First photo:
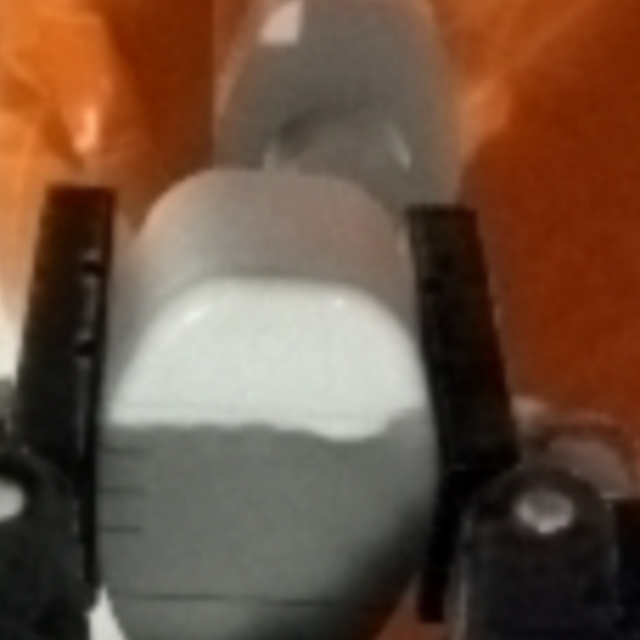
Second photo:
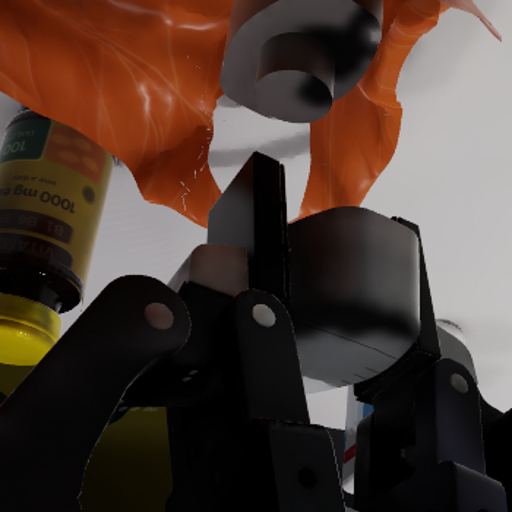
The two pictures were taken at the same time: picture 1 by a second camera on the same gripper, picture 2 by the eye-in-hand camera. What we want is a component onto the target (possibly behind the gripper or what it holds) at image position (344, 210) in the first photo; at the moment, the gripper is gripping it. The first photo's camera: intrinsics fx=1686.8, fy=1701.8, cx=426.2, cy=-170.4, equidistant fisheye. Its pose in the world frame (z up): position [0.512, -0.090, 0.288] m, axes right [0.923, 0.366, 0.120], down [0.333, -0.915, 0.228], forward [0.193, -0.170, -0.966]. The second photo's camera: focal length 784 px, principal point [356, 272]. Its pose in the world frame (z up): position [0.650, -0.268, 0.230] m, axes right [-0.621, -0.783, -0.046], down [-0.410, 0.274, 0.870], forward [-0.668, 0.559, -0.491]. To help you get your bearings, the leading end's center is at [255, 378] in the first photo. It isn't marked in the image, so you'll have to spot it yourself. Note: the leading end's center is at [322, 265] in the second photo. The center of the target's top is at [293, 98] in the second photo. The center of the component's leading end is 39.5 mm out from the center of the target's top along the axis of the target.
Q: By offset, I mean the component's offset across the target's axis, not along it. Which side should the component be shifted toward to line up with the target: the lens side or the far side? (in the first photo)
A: the far side
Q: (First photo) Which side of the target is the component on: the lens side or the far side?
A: the lens side
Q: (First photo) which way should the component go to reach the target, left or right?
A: right
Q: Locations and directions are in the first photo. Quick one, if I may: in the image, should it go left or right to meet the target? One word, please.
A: right
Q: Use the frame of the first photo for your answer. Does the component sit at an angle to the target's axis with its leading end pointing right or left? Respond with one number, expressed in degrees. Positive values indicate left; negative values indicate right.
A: 0
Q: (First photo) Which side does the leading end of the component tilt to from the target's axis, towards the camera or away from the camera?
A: Towards
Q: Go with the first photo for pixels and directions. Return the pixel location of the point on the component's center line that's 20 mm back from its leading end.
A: [262, 505]
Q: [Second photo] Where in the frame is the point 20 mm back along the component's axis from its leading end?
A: [318, 351]
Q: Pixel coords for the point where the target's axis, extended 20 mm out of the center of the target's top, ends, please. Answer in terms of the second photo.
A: [285, 168]
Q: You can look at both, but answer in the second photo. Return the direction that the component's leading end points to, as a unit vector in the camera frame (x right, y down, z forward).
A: [0.03, -0.86, 0.52]
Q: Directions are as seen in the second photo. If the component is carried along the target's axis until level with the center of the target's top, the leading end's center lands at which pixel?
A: [334, 120]
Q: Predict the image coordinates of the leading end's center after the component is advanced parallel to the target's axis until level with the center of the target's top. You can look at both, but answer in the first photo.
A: [246, 201]
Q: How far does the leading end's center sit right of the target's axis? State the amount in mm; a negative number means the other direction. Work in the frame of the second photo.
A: +9.9
